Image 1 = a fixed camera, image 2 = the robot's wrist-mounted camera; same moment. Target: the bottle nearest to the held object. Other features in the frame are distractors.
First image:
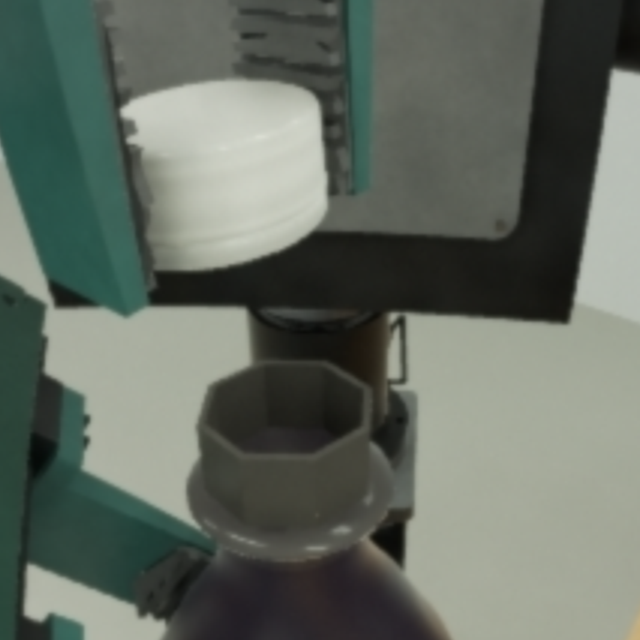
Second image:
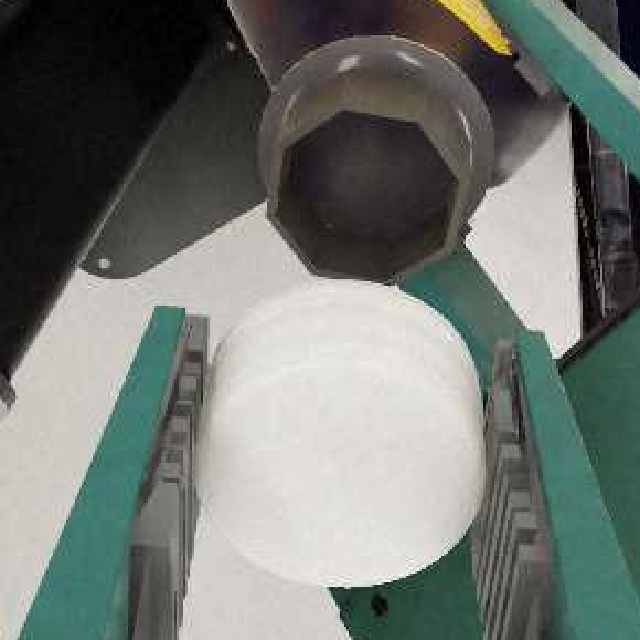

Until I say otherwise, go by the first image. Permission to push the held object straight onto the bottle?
Not yet. Swing the held object's tail end 3° to the right, pivoting on its leading end. Shift the held object 9.9 mm to the right and 10.9 mm nearer to the camera. Then guide it straight on.
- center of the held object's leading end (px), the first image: [213, 217]
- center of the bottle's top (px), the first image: [286, 404]
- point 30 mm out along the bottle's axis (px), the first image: [278, 245]
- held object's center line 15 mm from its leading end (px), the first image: [201, 132]
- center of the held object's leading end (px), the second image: [342, 395]
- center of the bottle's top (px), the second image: [364, 199]
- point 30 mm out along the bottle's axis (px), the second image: [346, 297]
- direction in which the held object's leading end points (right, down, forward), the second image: [0.07, -0.54, 0.84]
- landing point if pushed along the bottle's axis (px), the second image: [360, 284]
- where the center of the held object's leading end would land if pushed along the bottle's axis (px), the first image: [227, 375]
